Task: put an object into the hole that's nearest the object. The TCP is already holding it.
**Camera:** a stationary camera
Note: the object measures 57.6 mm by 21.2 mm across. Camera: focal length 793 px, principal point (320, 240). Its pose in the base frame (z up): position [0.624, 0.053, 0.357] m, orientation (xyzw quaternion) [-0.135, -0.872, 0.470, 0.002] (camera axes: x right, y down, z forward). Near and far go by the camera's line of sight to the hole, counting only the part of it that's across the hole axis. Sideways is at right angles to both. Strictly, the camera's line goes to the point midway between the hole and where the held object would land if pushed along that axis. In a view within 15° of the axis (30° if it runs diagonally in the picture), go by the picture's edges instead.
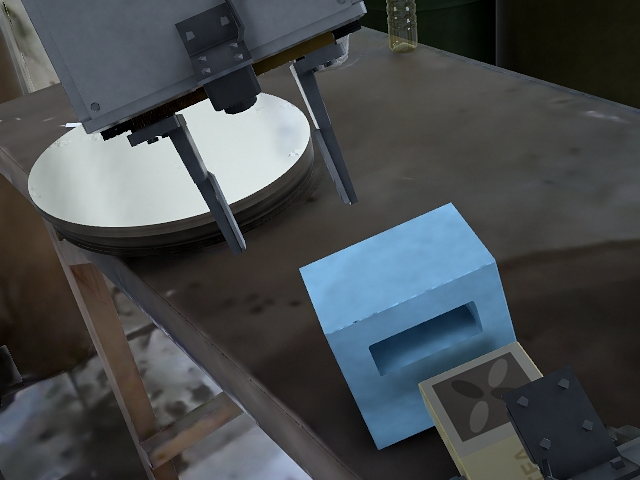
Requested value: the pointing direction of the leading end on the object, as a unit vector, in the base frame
[0.02, -1.00, 0.00]
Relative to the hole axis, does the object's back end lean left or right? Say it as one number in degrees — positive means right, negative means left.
0.9
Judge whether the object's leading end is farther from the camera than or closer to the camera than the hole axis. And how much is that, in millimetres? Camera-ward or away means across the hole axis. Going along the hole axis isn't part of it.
farther, 26 mm
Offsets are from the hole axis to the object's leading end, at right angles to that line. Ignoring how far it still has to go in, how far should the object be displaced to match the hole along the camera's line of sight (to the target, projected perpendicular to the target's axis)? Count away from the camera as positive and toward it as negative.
-26 mm
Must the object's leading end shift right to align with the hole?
no
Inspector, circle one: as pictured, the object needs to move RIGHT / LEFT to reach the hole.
Left
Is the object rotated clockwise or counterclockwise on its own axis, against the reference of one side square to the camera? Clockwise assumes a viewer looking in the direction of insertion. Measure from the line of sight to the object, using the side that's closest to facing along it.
clockwise
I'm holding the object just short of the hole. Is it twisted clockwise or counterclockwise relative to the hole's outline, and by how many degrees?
Clockwise, 1.6 degrees.
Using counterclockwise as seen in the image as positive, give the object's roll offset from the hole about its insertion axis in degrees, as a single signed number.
-1.6
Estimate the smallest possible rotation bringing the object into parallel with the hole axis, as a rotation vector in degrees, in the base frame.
[0, 0, -1]
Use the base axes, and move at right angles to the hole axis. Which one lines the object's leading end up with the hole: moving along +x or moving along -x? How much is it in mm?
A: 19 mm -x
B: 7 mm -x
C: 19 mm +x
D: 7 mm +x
C
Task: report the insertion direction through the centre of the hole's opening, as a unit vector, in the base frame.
[0.00, -1.00, 0.00]
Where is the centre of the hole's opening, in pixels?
(426, 338)
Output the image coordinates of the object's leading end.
(471, 374)
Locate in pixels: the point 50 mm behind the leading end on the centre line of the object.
(513, 443)
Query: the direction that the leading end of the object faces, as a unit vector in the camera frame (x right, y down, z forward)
[-0.25, -0.52, 0.82]
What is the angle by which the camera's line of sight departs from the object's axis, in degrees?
48.6°
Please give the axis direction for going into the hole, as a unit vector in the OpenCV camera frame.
[-0.24, -0.52, 0.82]
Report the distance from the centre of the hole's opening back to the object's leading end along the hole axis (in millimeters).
13 mm
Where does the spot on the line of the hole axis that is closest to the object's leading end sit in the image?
(435, 354)
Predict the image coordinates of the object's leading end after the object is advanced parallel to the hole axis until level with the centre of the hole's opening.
(461, 358)
